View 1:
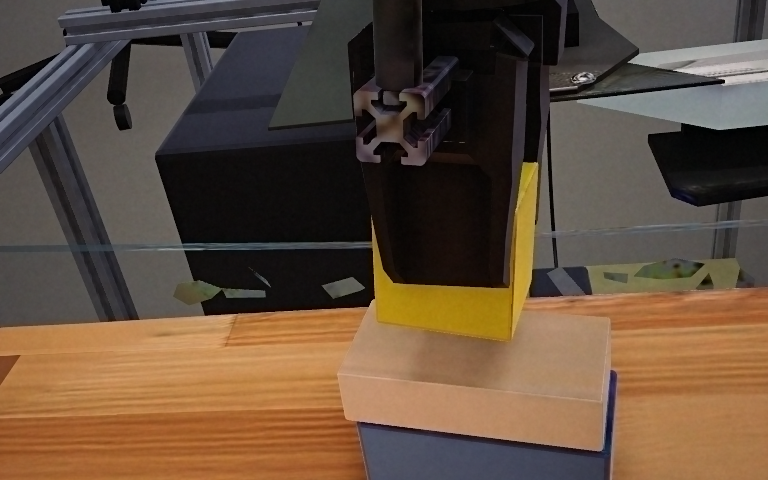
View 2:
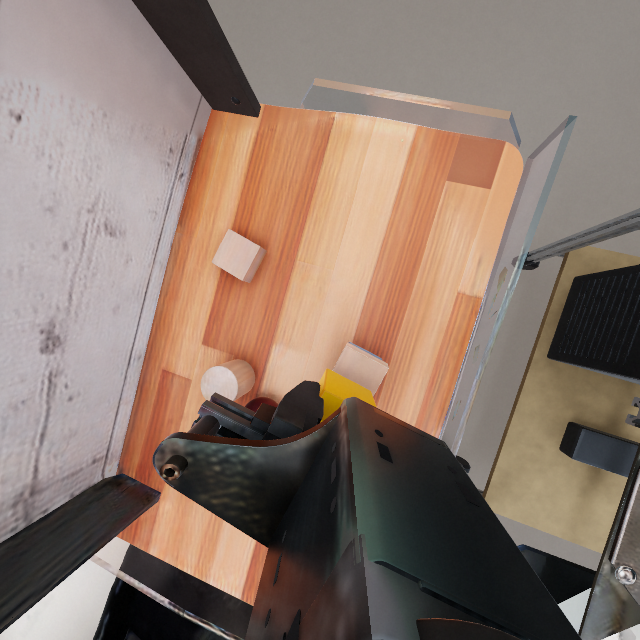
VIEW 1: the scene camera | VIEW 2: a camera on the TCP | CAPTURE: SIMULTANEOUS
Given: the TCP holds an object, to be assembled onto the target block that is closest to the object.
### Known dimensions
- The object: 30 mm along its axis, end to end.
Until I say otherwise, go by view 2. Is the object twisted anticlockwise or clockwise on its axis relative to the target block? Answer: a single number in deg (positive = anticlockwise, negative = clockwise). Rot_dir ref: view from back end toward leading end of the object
-1
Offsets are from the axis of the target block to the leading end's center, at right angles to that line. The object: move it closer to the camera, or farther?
Farther
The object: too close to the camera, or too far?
Too close
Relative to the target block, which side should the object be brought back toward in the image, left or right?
Right
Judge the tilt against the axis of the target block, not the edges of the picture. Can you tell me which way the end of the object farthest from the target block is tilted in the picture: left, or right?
Right
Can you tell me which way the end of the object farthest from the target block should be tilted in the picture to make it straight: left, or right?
Left
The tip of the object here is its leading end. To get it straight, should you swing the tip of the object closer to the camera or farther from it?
farther
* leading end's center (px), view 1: (456, 302)
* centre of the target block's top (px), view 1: (474, 344)
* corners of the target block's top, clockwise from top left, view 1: (371, 297), (611, 315), (603, 402), (334, 373)
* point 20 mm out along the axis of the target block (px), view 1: (468, 275)
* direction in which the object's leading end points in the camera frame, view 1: [0.03, 0.90, 0.43]
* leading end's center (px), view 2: (336, 401)
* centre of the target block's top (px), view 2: (343, 400)
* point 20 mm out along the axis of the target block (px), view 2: (340, 411)
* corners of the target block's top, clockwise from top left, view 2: (345, 344), (389, 368), (341, 455), (300, 429)
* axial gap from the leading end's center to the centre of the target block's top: 15.4 mm
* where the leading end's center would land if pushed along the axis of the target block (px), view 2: (339, 393)
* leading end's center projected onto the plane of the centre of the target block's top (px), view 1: (462, 354)
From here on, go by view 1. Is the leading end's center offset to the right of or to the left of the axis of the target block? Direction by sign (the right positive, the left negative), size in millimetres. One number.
-3.2
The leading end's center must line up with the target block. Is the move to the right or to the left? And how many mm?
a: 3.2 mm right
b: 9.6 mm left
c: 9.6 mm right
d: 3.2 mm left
a
